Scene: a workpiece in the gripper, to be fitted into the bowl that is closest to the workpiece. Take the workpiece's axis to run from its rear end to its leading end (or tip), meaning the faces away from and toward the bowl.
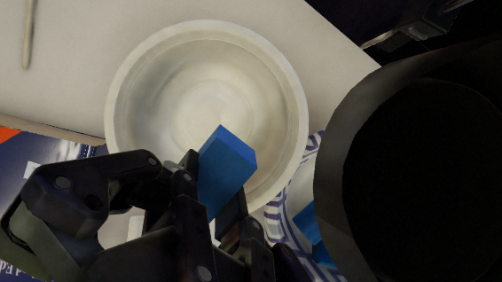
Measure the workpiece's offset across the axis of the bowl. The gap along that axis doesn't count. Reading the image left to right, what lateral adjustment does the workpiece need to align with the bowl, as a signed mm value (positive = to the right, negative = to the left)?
-4.2 mm
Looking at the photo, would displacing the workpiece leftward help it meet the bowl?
Yes
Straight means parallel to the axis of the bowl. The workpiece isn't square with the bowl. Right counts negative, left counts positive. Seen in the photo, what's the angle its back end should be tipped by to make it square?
-2°
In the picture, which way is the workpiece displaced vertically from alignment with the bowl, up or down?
Down
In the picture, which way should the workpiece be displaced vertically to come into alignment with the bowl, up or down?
Up
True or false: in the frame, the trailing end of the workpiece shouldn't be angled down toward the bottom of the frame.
True
